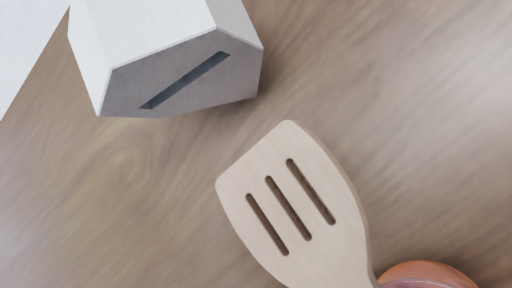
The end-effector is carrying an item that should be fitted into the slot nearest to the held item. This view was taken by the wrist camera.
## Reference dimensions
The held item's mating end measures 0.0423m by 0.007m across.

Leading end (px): [252, 149]
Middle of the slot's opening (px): [182, 82]
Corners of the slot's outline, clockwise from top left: [137, 108], [219, 50], [231, 54], [151, 109]
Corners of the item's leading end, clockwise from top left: [212, 180], [286, 116], [294, 117], [223, 178]
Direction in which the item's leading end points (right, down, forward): [-0.55, -0.79, 0.26]
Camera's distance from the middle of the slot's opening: 14.3 cm
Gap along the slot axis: 36.3 mm
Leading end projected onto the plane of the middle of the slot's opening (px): [212, 59]
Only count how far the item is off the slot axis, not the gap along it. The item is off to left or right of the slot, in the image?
Right
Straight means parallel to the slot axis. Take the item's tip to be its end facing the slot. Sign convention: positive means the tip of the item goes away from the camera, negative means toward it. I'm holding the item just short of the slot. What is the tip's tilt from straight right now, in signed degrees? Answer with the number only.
7
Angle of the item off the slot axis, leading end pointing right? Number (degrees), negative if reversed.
-10
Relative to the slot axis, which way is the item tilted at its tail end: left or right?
Right
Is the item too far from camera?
No
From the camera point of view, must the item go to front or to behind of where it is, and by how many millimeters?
To behind, 9.4 mm
